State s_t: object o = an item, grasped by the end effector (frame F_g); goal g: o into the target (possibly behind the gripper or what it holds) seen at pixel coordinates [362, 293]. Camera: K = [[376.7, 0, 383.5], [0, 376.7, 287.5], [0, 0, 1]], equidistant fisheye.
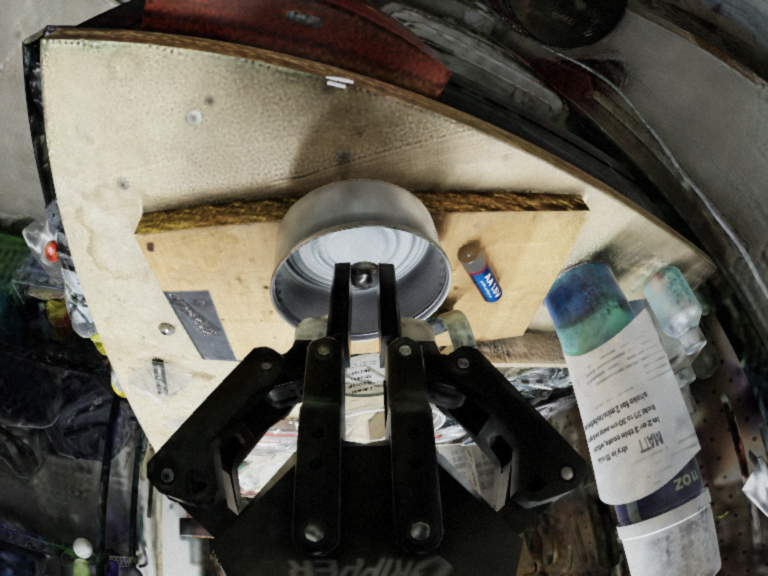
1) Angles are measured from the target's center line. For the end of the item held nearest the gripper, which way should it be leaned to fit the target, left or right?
right

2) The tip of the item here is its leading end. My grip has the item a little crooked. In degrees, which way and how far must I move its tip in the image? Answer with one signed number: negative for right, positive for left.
6.3°

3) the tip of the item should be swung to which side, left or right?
left

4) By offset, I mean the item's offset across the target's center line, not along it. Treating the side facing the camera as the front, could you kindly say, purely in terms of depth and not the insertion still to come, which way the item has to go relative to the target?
Toward the back

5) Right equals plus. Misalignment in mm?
2.2 mm
